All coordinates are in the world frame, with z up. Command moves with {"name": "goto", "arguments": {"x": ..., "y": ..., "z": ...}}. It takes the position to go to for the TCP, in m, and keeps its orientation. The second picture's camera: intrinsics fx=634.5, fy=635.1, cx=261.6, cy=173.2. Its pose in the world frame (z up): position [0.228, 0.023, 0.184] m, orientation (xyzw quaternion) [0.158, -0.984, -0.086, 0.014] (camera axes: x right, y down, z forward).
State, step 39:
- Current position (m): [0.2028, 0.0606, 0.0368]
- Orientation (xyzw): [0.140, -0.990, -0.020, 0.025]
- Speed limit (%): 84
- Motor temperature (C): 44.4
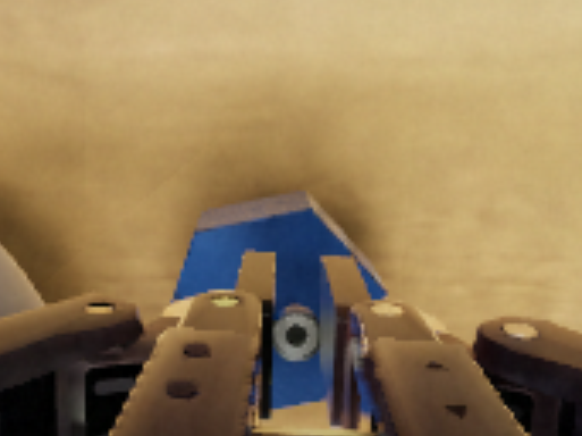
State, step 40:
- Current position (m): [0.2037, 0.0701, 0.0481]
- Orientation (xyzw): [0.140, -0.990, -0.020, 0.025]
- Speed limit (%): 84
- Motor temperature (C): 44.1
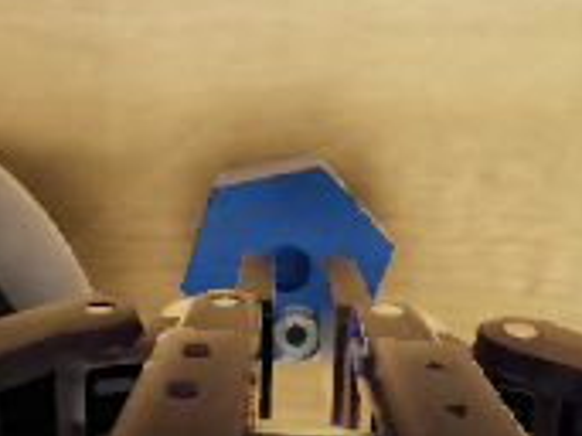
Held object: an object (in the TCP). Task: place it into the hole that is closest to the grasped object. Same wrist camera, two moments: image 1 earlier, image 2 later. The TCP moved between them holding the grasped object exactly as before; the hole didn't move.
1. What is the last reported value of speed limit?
84%
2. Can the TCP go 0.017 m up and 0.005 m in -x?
{"name": "goto", "arguments": {"x": 0.1987, "y": 0.0701, "z": 0.0651}}
